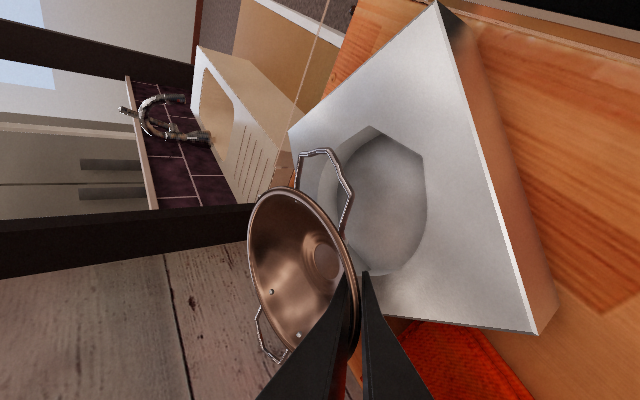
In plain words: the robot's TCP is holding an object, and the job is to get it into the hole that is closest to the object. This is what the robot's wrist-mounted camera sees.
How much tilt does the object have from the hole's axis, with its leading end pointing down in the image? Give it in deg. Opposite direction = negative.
-5

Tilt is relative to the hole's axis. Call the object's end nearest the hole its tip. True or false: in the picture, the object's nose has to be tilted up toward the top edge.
False

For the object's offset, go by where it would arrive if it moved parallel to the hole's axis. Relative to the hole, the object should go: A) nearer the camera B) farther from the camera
A

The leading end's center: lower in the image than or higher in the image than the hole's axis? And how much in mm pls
lower, 29.8 mm

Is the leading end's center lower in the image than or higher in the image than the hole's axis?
lower

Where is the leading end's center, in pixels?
(327, 261)

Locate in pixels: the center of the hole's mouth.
(360, 205)

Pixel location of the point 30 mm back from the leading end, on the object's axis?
(287, 276)

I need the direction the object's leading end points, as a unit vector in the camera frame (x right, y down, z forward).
[0.76, -0.15, 0.64]

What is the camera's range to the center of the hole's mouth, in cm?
16.2 cm

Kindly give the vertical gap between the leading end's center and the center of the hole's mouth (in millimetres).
15.1 mm

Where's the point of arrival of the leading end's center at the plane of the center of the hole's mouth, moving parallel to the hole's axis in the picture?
(344, 256)
